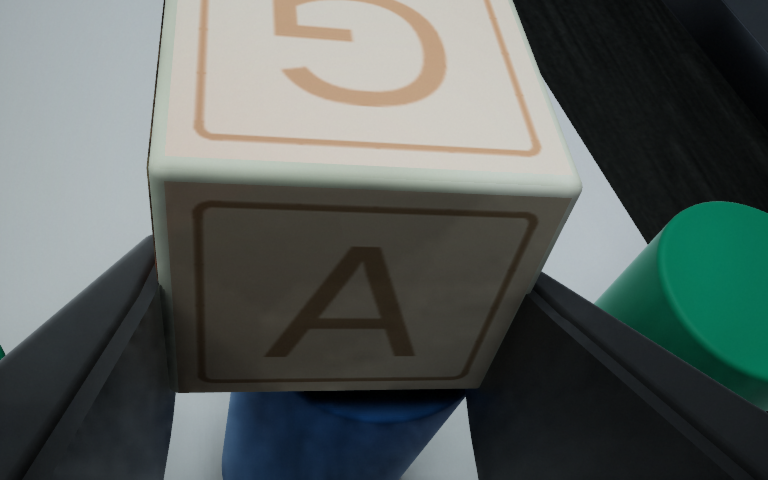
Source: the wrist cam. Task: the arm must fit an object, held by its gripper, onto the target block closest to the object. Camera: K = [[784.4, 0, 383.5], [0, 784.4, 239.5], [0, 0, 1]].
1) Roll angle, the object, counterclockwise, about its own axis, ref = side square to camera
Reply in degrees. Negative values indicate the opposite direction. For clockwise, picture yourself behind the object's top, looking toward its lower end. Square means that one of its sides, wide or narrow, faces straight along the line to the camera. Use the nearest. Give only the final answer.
13

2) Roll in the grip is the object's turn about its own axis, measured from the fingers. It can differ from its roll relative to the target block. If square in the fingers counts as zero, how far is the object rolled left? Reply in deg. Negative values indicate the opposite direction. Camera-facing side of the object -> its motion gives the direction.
-3

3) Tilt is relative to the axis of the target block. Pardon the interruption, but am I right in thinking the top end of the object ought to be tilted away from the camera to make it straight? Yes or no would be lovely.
No

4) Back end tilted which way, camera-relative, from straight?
Away from the camera.

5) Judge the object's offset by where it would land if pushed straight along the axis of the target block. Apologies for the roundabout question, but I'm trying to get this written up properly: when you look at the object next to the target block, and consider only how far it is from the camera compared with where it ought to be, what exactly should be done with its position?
Move it farther from the camera

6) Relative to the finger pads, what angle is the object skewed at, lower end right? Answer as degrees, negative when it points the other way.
-2

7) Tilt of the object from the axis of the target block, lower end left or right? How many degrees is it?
right, 3°

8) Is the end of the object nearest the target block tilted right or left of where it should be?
right

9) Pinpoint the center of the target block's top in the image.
x=376, y=295

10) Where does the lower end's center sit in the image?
x=322, y=277

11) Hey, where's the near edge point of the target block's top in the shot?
x=336, y=413

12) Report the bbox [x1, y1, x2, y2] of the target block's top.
[244, 190, 500, 421]

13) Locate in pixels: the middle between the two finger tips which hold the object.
x=319, y=270

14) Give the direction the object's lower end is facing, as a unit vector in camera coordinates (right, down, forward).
[-0.18, 0.64, 0.75]

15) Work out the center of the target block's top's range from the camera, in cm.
8.6 cm

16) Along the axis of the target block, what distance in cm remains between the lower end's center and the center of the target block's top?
0.4 cm

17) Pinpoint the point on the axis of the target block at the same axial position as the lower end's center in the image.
x=383, y=279

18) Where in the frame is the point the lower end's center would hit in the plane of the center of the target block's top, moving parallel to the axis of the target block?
x=317, y=293
